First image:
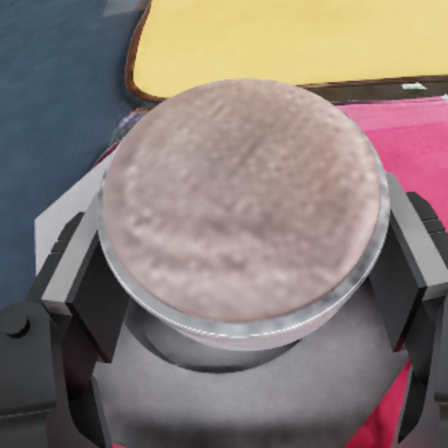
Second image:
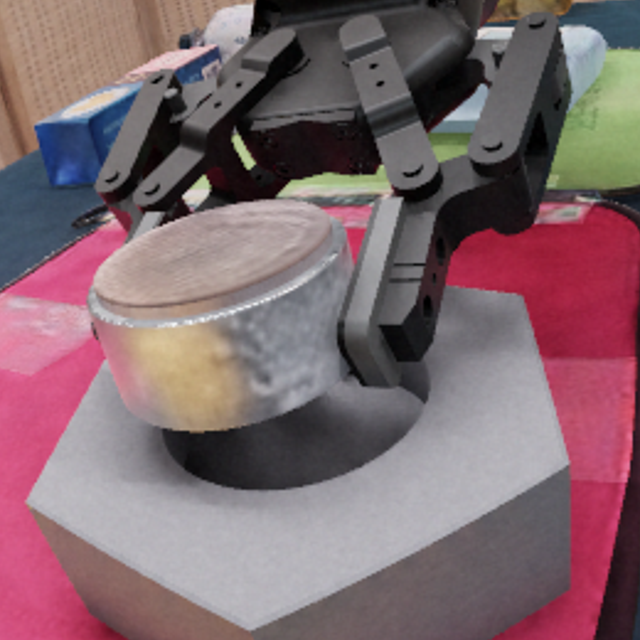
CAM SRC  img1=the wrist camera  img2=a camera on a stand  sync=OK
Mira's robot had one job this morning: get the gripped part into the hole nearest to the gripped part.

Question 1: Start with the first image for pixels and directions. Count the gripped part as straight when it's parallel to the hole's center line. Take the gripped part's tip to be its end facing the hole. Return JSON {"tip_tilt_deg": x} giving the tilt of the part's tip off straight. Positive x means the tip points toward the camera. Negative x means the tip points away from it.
{"tip_tilt_deg": -3}

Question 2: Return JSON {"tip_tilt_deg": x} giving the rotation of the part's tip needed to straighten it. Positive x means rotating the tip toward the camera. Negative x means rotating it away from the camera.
{"tip_tilt_deg": 3}

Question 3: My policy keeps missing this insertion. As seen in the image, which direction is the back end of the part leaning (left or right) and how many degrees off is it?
Right, 2 degrees

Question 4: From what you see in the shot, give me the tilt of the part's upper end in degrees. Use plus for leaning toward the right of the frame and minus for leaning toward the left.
2°

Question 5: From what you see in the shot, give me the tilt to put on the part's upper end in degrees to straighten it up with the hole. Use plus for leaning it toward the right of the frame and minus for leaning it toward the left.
-2°

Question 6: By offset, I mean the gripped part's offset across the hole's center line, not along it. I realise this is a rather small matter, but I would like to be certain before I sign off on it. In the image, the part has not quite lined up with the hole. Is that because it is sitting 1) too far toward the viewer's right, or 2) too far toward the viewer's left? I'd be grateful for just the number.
1
